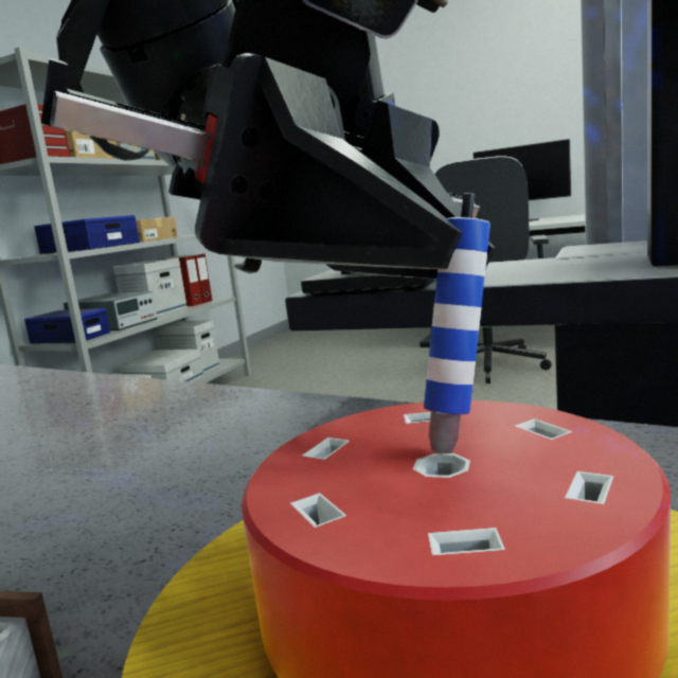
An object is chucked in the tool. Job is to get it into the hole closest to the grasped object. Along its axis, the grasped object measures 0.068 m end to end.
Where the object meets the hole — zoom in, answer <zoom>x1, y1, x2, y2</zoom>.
<zoom>370, 350, 520, 500</zoom>
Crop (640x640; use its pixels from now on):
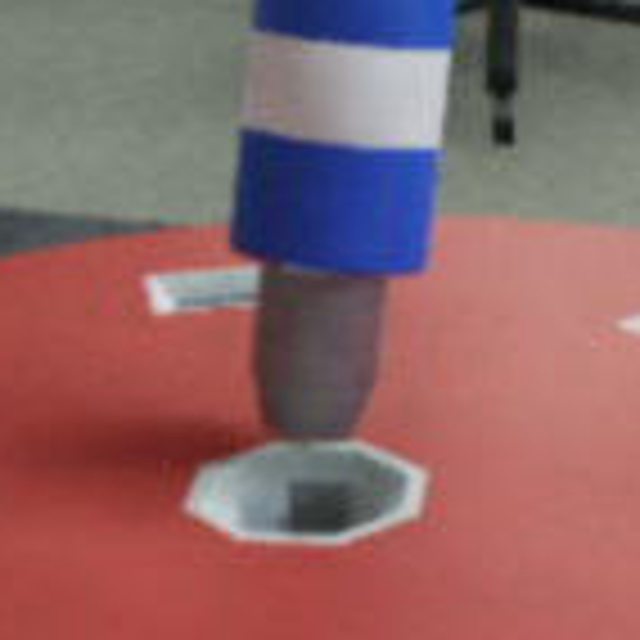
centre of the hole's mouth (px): [305, 490]
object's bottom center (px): [306, 432]
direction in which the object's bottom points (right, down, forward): [-0.09, 0.99, 0.06]
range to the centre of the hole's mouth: 16.0 cm
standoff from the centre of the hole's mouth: 1.7 mm
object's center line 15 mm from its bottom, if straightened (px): [289, 205]
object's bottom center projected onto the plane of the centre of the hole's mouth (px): [308, 456]

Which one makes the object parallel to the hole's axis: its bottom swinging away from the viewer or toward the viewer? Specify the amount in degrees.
10 degrees away

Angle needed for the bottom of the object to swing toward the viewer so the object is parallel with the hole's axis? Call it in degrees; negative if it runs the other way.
-10

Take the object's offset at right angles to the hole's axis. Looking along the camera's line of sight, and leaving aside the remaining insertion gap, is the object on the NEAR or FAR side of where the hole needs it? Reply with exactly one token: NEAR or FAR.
FAR

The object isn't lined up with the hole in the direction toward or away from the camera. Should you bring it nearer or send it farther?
Nearer
